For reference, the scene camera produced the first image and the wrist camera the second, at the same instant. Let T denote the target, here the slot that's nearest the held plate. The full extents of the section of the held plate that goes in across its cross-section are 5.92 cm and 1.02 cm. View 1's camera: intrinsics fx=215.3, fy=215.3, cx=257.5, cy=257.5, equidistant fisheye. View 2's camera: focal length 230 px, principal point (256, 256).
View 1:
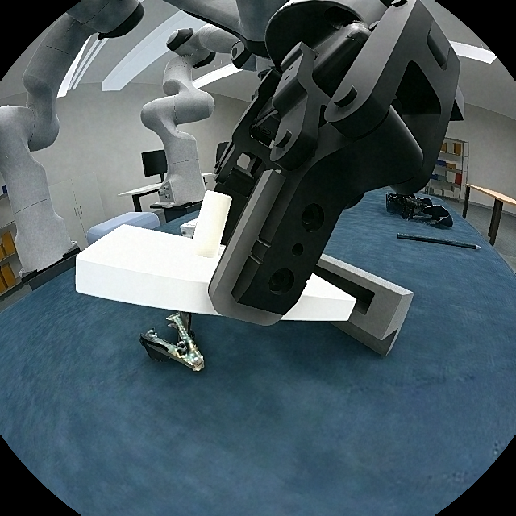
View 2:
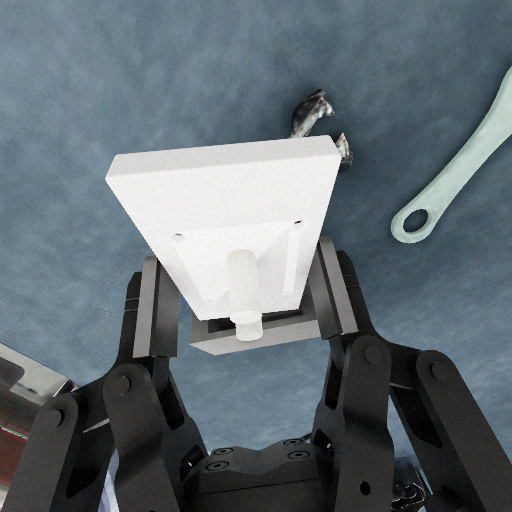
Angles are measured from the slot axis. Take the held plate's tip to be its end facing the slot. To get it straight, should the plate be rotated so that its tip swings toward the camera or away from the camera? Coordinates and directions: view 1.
Away from the camera

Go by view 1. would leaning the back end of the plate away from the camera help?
no

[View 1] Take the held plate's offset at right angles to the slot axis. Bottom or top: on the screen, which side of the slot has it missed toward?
bottom

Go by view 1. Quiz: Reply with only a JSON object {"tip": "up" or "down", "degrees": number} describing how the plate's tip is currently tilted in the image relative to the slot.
{"tip": "down", "degrees": 5}
